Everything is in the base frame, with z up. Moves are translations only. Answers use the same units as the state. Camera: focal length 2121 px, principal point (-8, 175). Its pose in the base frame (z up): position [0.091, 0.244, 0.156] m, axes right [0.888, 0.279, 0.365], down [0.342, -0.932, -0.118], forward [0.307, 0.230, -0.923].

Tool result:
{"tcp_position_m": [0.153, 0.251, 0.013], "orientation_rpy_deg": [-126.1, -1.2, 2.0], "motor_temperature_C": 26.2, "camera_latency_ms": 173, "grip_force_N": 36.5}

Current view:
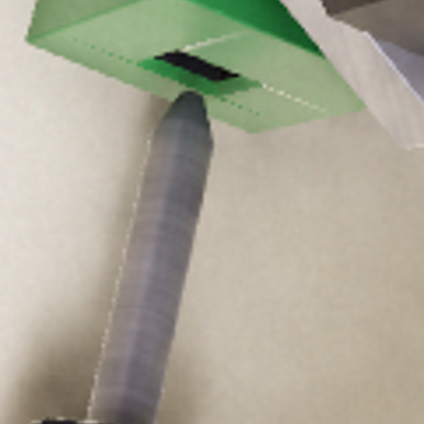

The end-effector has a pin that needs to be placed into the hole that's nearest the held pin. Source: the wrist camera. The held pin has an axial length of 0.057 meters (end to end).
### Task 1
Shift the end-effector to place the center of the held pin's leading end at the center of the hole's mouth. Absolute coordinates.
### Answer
[0.153, 0.253, 0.013]
